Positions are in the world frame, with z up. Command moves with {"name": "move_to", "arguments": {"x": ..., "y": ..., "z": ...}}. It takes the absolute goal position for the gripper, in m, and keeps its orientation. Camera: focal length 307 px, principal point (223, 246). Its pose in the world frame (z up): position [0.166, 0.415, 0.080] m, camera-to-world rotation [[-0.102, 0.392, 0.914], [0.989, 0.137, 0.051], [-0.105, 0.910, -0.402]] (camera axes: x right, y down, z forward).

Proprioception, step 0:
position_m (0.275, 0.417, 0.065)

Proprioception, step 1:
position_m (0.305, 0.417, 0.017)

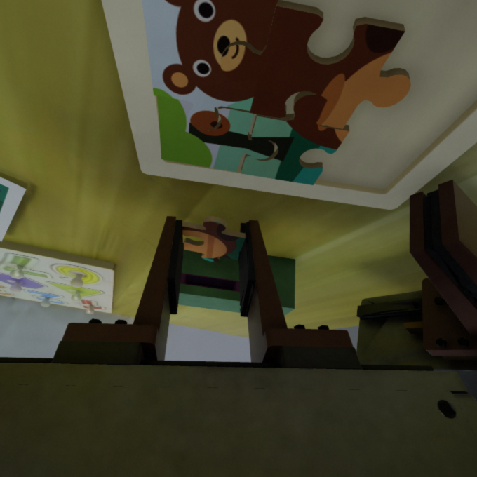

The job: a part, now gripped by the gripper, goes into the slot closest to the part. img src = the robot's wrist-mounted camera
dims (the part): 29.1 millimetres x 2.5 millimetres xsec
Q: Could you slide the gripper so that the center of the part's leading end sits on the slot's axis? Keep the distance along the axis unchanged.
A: {"name": "move_to", "arguments": {"x": 0.305, "y": 0.419, "z": 0.024}}
